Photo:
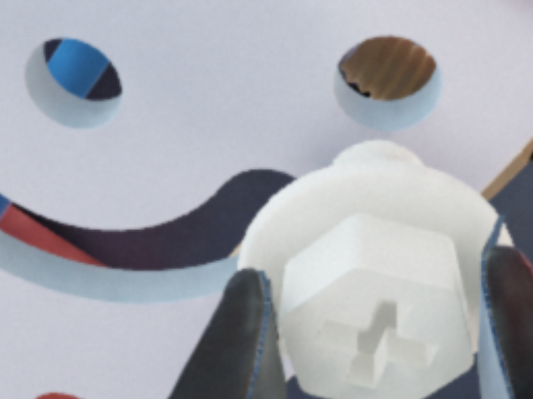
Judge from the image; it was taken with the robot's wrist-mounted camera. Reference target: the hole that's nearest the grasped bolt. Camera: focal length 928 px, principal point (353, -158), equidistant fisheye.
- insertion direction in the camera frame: [0.04, -0.22, 0.97]
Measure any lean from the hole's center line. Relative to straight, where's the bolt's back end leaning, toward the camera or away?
It's leaning toward the camera.
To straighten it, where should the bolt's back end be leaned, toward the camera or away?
It should be leaned away from the camera.
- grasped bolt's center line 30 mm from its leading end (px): (373, 302)
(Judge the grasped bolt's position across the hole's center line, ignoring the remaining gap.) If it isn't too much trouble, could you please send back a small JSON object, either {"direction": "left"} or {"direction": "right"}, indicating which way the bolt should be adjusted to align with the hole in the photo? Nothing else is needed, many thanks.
{"direction": "right"}
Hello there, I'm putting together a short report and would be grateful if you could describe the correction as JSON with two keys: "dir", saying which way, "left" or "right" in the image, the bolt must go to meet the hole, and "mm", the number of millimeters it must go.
{"dir": "right", "mm": 1.6}
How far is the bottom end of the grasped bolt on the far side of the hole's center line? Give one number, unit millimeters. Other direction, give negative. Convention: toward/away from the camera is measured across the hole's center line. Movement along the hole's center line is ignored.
12.0
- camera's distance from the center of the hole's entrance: 13.4 cm
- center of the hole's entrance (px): (387, 84)
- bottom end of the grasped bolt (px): (374, 175)
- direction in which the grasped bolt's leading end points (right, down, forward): [0.02, -0.17, 0.99]
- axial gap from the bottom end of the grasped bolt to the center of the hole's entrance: 5.6 mm
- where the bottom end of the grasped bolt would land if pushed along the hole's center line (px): (375, 155)
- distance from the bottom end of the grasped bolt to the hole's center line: 12.1 mm
